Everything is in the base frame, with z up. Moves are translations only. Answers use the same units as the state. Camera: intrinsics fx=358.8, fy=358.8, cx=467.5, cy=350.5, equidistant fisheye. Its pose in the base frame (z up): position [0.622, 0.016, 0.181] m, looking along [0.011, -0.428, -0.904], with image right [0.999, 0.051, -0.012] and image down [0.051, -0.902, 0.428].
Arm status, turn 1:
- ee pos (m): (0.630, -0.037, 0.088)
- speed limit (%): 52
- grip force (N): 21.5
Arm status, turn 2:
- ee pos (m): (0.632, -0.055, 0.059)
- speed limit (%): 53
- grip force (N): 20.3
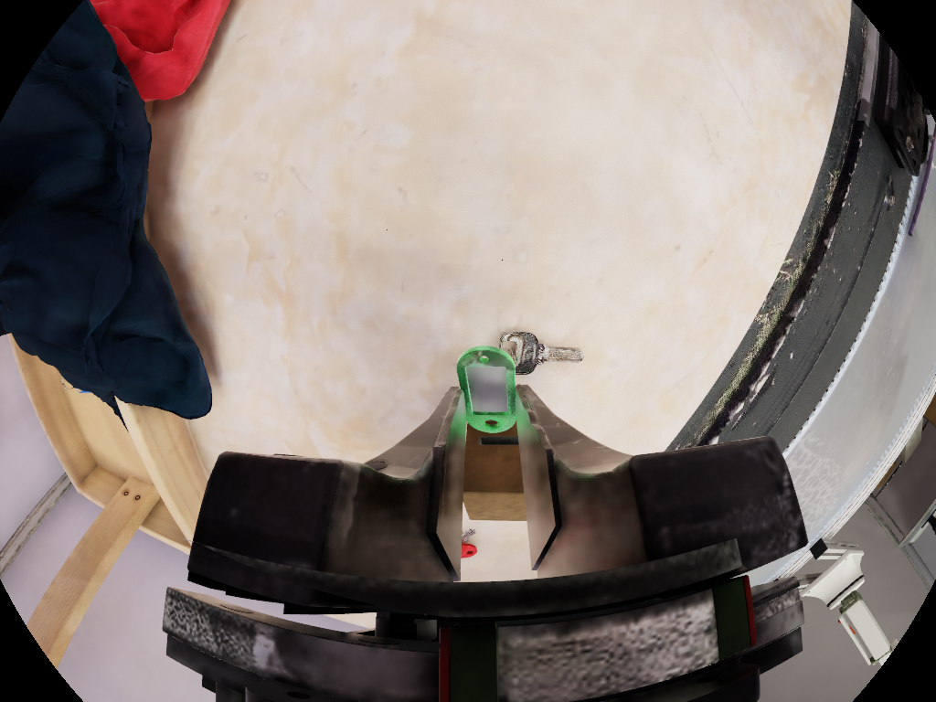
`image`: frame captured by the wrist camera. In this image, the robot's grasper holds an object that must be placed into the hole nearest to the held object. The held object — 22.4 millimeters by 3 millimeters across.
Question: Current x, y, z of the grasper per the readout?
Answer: (0.632, -0.055, 0.059)
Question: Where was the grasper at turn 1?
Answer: (0.630, -0.037, 0.088)
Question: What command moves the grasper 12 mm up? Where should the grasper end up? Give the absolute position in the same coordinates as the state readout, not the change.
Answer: (0.632, -0.055, 0.071)
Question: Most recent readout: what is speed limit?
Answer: 53%
